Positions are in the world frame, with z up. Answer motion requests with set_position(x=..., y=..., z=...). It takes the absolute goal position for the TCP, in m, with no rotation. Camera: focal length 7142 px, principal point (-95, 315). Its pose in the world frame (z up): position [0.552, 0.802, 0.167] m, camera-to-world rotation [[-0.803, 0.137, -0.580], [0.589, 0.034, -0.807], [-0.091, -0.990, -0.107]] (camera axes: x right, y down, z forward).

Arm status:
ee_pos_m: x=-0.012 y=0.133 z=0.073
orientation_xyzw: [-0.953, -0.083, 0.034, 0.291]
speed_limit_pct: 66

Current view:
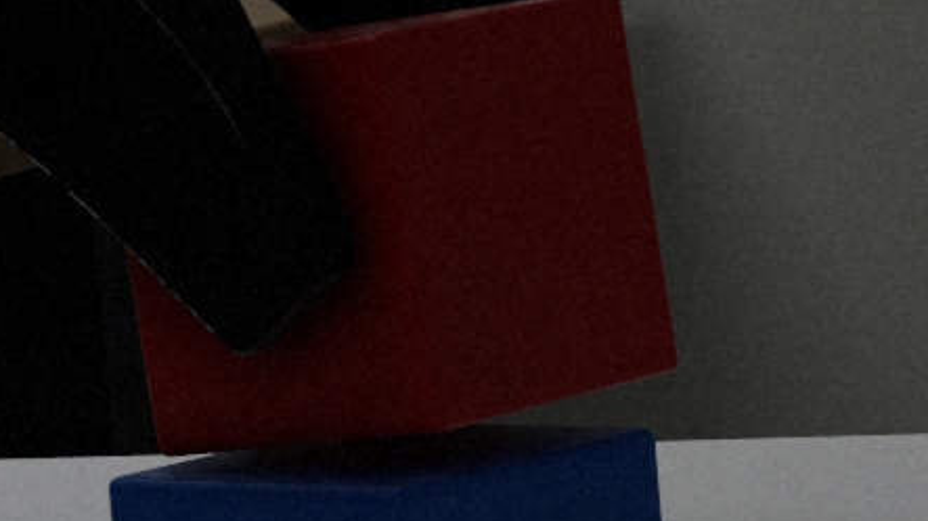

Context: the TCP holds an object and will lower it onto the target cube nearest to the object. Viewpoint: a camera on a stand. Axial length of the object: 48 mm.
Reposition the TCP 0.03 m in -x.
set_position(x=-0.042, y=0.133, z=0.073)
